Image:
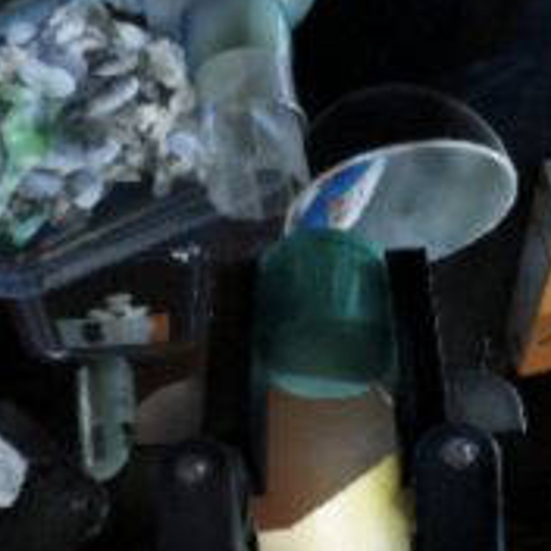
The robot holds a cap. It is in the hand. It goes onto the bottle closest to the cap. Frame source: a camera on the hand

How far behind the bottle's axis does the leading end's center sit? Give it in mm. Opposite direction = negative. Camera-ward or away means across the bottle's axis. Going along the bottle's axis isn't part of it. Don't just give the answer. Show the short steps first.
Leading end at (323, 272), bottle at (260, 193)
Gap along the axis ≈ 19.0 mm
Pushed straight on, it lands at (307, 189)
Its miss has a component of 4.3 px away from the viewer
Scale that way ≈ 2.67 px/mm
Offset = 4.3 / 2.67 = 1.6 mm
Answer: 1.6
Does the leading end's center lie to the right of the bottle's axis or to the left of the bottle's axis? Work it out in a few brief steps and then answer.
Leading end at (323, 272), bottle at (260, 193)
Gap along the axis ≈ 19.0 mm
Pushed straight on, it lands at (307, 189)
Its miss has a component of 47.0 px to the right
Scale that way ≈ 4.95 px/mm
Offset = 47.0 / 4.95 = 9.5 mm
Answer: right
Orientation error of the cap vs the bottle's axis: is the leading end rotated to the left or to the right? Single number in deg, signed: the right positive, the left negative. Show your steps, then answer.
Leading end at (323, 272)
20 mm back along its center line: (325, 357)
If it were straight, that would be at (343, 369)
The difference has a component of 15.6 px to the left
At about 5.62 px/mm, that's 15.6 / 5.62 = 2.8 mm
Its tail end leans asin(2.8 / 20) = 8° that way, so its leading end points to the right
Answer: 8
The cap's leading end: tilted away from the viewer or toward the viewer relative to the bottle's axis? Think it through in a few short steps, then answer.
If it were straight, the cap would be seen about 64° from end-on
It's seen about 48° from end-on
Its tail end leans 64 - 48 = 16° toward the viewer, so its leading end points away from the viewer
Answer: away
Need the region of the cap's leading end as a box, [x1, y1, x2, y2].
[258, 226, 388, 313]
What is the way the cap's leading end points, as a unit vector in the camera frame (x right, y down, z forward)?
[-0.05, -0.70, 0.71]
